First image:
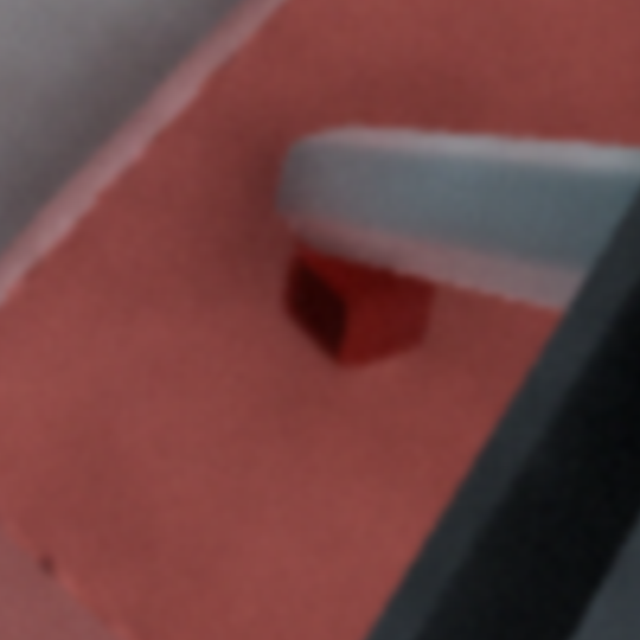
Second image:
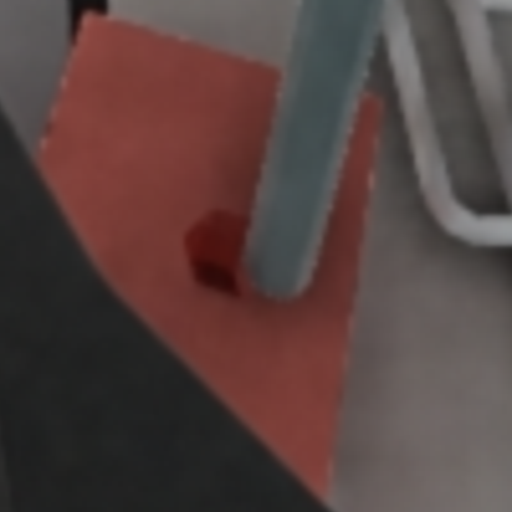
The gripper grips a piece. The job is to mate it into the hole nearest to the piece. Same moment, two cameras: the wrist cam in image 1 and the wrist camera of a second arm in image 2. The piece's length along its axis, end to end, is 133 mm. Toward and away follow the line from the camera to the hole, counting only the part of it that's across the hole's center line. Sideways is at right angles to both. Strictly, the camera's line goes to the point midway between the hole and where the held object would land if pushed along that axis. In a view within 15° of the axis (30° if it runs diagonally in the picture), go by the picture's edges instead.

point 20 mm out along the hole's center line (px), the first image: (477, 226)
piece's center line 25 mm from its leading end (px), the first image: (438, 205)
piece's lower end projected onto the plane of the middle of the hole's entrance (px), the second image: (270, 282)
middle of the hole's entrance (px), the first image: (361, 285)
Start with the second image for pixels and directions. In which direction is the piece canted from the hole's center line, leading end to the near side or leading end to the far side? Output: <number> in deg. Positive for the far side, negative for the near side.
-13
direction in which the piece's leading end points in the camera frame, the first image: [-0.31, -0.07, 0.95]
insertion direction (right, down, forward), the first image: [-0.41, 0.19, 0.89]
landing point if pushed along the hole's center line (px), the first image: (316, 200)
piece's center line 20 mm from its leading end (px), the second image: (302, 165)
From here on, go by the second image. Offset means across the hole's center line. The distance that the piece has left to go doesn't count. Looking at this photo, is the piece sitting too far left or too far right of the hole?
It's sitting too far right.
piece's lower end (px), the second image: (276, 271)
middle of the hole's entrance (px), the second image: (226, 251)
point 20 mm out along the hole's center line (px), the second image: (256, 187)
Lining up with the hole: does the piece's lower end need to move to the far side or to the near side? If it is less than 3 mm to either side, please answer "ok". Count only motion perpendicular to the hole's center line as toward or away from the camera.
ok
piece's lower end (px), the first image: (334, 189)
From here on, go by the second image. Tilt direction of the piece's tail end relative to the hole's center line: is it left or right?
left
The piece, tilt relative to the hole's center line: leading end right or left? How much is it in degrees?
right, 9°
